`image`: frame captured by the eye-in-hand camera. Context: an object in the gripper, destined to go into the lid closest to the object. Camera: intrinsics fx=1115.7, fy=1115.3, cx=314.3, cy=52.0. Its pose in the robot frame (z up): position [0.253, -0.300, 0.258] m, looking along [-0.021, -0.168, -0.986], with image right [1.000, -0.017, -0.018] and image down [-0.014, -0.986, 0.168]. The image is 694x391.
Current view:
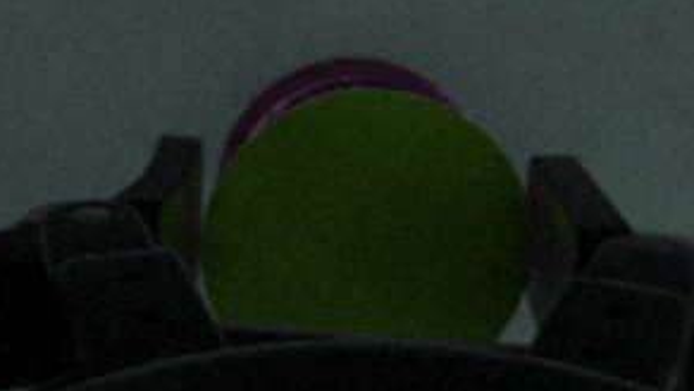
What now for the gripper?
Swing the object's rear end 4° away from the camera, pivoting on its leading end. Shift the object 2.7 mm away from the camera. Then push it straight in.

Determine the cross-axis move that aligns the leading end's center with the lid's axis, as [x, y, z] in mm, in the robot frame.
[-0.8, -2.7, 0.0]

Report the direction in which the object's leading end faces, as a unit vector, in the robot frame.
[0.02, -0.06, -1.00]
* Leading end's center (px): (355, 183)
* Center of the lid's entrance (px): (350, 185)
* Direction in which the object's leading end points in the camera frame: [0.04, -0.10, 0.99]
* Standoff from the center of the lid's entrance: 7.7 mm
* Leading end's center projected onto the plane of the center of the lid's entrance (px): (354, 171)
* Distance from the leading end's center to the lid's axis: 2.9 mm
